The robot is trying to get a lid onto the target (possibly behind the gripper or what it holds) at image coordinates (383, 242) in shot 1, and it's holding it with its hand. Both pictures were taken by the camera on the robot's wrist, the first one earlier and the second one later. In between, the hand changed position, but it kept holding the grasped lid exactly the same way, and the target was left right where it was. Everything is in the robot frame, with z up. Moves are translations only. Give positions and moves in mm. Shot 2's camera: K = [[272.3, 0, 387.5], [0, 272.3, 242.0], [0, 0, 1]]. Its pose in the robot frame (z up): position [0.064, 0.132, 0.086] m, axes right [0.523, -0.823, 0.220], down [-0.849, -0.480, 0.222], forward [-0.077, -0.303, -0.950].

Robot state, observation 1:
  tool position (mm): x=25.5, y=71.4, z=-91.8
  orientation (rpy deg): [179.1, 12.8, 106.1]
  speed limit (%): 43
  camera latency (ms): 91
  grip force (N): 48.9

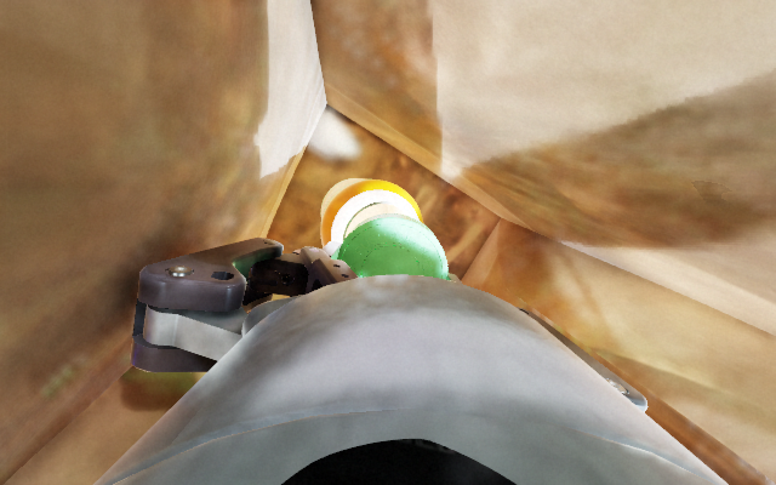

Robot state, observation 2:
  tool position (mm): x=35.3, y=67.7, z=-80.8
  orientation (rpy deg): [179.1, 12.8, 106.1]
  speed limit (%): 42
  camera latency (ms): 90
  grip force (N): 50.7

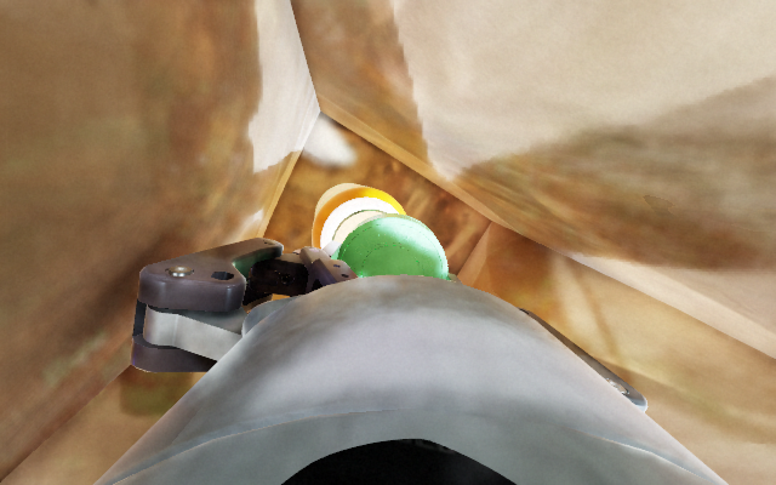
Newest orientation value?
[179.1, 12.8, 106.1]

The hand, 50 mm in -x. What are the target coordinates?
x=-14.7, y=67.7, z=-80.8

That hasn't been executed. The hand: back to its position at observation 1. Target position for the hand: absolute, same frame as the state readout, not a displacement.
x=25.5, y=71.4, z=-91.8
